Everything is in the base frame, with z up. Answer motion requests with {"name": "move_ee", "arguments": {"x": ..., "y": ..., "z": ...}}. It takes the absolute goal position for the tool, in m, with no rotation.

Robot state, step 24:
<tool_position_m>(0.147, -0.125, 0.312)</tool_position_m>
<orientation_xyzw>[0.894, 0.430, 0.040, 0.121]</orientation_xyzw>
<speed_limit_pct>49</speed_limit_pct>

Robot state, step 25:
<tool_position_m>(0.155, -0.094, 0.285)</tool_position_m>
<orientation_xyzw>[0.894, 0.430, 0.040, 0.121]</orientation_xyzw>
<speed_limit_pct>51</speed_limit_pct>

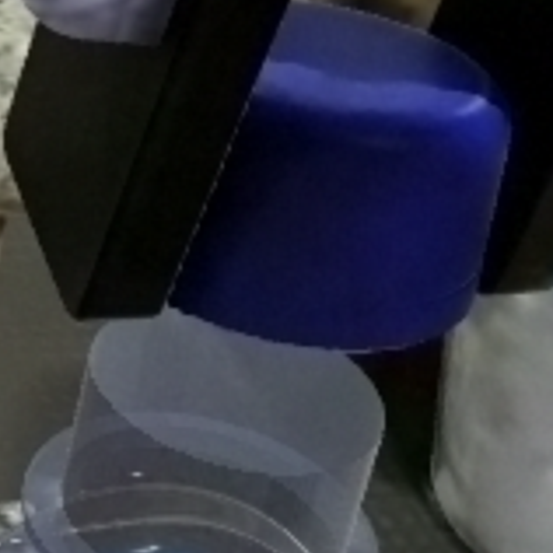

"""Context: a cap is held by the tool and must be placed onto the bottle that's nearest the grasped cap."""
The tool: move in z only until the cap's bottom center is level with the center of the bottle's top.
{"name": "move_ee", "arguments": {"x": 0.155, "y": -0.094, "z": 0.273}}
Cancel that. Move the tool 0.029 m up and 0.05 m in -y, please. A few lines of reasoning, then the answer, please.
Now at (0.155, -0.094, 0.285)
Move by (0.000, -0.050, 0.029)
x: 0.155 + 0.000 = 0.155
y: -0.094 - 0.050 = -0.144
z: 0.285 + 0.029 = 0.314
Final answer: {"name": "move_ee", "arguments": {"x": 0.155, "y": -0.144, "z": 0.314}}
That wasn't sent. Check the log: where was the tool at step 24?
(0.147, -0.125, 0.312)
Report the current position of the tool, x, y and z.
(0.155, -0.094, 0.285)
